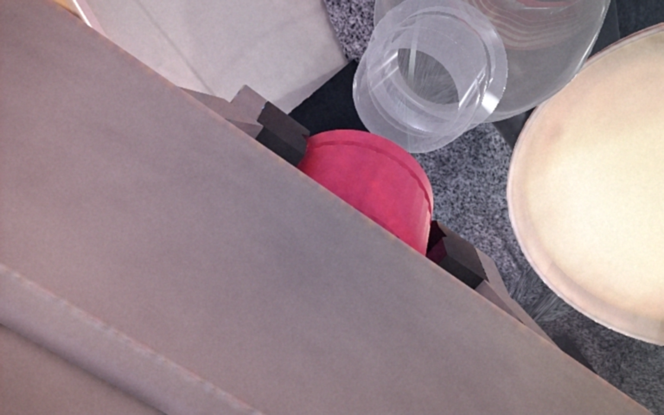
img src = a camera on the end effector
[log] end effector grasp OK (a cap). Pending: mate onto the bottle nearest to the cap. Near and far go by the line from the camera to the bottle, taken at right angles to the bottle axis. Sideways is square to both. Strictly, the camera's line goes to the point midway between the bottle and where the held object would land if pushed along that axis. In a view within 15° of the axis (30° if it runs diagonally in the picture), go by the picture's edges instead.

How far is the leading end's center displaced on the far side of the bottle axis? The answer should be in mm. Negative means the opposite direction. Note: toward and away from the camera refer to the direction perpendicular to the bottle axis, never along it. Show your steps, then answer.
Leading end at (353, 198), bottle at (407, 99)
Gap along the axis ≈ 20.8 mm
Pushed straight on, it lands at (391, 150)
Its miss has a component of 50.4 px away from the camera
Scale that way ≈ 4.0 px/mm
Offset = 50.4 / 4.0 = 12.6 mm
So: +12.6
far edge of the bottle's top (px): (375, 139)
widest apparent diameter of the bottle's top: 123 px
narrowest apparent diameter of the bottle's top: 109 px
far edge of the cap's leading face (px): (315, 244)
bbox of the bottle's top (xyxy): [352, 38, 468, 154]
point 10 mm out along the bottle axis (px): (390, 119)
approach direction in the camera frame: [0.43, -0.52, 0.74]
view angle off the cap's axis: 38 degrees
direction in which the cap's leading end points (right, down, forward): [0.20, -0.60, 0.77]
